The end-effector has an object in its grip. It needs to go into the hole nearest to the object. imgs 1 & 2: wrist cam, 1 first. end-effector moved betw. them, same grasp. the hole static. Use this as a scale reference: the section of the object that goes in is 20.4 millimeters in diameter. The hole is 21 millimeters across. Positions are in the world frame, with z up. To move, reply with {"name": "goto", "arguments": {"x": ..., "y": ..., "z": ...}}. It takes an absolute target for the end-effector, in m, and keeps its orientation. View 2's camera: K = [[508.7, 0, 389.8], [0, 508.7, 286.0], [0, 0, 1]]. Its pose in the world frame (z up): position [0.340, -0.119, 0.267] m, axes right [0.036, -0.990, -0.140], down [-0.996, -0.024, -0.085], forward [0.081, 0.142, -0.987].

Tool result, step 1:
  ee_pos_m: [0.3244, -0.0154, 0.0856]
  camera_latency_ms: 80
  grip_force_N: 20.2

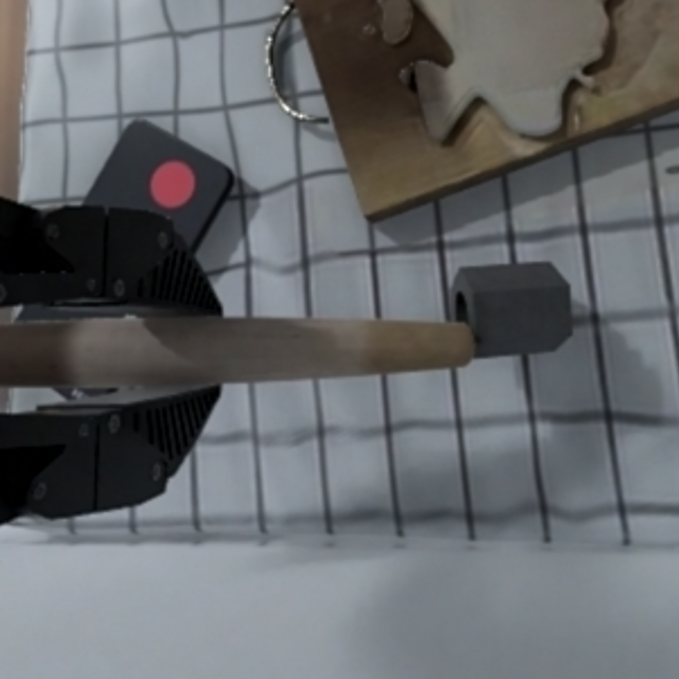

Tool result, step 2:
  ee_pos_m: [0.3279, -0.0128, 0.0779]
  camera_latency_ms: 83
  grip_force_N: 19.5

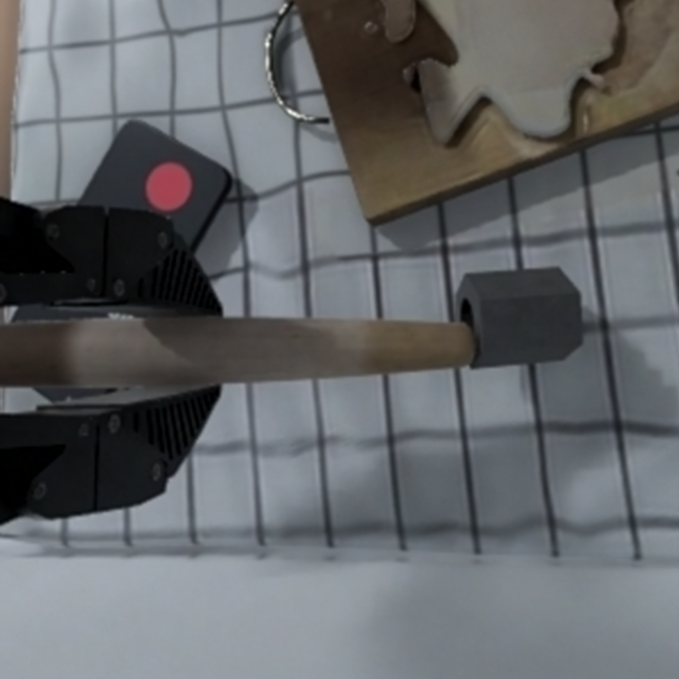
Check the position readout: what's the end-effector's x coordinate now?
0.3279 m
